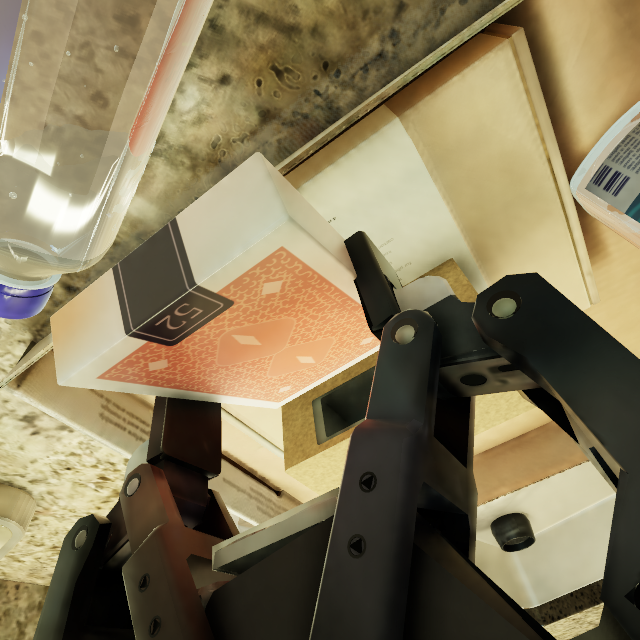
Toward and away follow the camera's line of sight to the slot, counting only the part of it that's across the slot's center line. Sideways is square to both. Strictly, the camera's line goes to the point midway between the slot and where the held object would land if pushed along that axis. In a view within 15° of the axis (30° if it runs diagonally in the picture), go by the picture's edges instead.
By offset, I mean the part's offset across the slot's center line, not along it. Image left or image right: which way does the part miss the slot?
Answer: Image left
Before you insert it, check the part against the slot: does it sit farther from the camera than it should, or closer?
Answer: Closer
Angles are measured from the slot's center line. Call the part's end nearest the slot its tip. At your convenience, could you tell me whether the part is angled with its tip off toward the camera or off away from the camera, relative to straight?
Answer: Away
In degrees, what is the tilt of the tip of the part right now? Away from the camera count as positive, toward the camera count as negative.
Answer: +26°
